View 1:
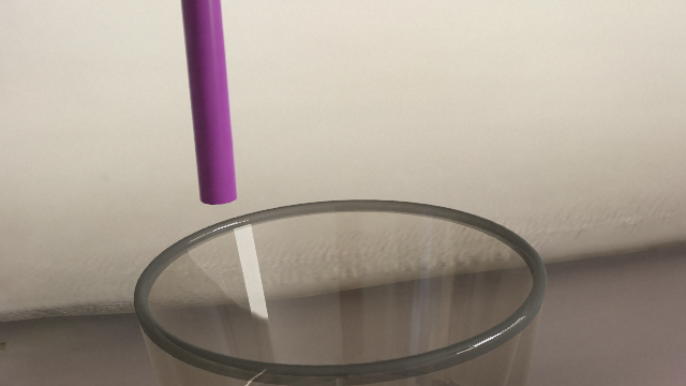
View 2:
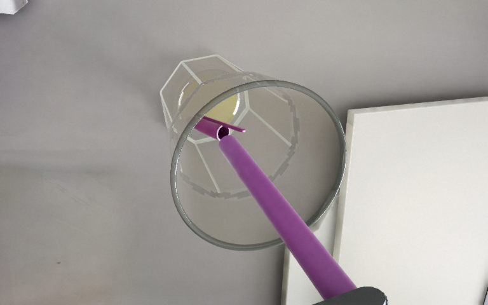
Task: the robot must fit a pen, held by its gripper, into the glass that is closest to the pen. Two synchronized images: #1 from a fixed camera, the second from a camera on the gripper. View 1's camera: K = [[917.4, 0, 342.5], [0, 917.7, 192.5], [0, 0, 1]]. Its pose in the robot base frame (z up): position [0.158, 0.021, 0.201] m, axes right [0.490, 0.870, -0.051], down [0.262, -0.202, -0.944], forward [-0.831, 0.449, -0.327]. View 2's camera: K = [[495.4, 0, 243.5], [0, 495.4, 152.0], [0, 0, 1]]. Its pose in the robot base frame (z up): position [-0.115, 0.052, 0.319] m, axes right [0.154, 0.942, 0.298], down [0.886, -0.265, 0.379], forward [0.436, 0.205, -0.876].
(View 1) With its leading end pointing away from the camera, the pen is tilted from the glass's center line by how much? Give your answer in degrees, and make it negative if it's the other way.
0
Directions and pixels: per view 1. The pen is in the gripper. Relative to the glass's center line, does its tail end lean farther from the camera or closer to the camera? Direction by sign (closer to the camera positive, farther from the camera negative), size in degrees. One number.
0
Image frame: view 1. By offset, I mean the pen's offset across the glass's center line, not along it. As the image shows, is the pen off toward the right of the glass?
No
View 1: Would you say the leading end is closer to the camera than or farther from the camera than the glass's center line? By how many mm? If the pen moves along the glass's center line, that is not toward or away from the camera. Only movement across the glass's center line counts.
16 mm farther
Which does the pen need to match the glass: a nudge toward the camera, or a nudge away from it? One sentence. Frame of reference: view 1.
It needs a nudge toward the camera.
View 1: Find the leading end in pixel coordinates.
[219, 198]
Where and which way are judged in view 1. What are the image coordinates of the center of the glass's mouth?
[339, 266]
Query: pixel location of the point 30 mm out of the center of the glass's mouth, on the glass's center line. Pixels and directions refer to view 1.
[331, 133]
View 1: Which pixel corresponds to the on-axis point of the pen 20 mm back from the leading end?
[211, 112]
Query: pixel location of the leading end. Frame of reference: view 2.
[228, 144]
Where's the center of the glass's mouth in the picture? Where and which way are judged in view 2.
[263, 172]
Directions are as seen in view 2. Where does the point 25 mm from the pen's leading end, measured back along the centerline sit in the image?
[246, 169]
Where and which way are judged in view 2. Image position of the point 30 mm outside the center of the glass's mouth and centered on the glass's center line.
[287, 202]
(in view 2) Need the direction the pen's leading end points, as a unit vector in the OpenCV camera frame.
[-0.31, -0.38, 0.87]
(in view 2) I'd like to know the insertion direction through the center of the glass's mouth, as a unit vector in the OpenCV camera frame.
[-0.30, -0.38, 0.88]
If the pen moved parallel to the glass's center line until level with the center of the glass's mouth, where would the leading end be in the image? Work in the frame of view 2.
[220, 134]
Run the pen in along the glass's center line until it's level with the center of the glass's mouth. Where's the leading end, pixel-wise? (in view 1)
[224, 248]
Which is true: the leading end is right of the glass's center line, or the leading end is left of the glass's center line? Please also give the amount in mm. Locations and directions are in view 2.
20 mm left
